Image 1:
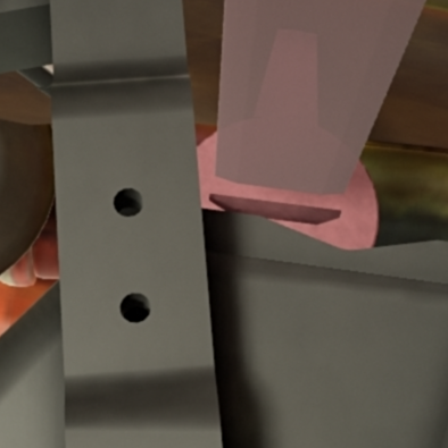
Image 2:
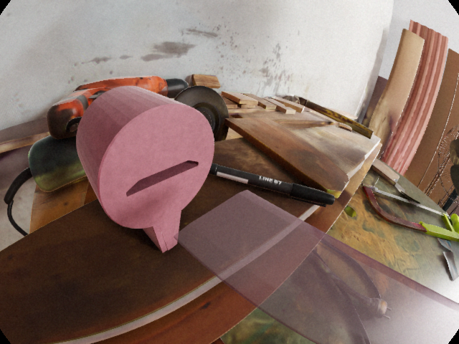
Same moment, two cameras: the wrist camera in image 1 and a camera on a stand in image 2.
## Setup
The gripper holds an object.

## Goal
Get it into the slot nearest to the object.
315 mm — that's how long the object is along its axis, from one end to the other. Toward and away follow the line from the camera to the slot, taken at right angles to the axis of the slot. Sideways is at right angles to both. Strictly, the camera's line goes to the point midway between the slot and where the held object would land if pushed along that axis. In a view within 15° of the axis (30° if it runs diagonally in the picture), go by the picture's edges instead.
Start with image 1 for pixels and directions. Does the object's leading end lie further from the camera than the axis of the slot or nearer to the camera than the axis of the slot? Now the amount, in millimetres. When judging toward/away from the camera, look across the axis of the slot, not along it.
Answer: nearer, 3.4 mm

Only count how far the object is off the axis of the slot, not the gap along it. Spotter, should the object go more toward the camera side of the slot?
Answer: No

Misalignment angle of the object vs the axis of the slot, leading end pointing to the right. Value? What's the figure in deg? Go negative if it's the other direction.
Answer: -1

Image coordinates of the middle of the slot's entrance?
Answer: (274, 210)

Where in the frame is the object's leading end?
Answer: (279, 185)

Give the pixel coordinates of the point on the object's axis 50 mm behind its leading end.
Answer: (292, 128)

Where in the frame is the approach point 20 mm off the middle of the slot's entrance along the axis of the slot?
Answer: (278, 186)

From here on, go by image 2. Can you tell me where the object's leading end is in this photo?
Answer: (216, 209)

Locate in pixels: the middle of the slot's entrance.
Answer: (165, 174)

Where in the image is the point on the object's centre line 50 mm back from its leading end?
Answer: (352, 293)

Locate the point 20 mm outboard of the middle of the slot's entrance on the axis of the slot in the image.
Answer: (196, 200)

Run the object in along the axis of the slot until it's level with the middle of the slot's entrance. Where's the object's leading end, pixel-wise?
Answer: (165, 167)

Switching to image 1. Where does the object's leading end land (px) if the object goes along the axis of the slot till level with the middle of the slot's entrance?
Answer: (273, 221)
